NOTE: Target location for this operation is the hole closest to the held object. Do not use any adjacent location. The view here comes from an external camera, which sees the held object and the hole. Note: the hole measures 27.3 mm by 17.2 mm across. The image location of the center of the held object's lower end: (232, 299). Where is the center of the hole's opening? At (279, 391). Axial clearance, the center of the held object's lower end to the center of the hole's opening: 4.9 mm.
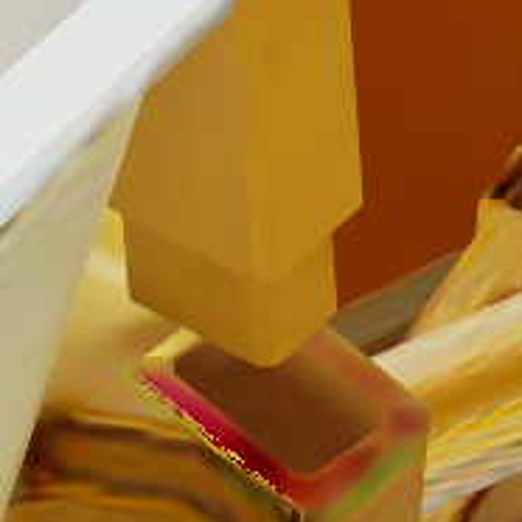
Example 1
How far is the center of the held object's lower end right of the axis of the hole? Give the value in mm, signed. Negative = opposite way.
-7
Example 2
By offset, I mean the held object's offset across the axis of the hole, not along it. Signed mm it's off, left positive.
7 mm
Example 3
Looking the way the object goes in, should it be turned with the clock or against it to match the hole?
With it
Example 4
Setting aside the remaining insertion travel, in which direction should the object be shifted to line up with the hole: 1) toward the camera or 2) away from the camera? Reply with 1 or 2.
1
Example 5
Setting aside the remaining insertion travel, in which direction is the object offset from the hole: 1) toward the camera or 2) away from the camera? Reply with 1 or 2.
2
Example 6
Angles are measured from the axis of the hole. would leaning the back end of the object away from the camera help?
no
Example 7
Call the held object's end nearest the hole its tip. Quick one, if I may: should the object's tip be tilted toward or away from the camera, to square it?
Away
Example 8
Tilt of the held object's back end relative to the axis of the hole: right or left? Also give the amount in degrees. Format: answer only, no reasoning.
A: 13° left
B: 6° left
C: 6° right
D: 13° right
B
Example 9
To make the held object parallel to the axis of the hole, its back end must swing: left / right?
right
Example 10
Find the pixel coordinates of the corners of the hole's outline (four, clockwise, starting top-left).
(162, 366), (255, 302), (396, 416), (303, 482)
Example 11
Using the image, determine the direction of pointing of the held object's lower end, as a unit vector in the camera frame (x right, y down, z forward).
[0.09, 0.71, 0.70]
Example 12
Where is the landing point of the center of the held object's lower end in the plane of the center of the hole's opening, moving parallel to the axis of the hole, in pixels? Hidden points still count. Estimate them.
(230, 323)
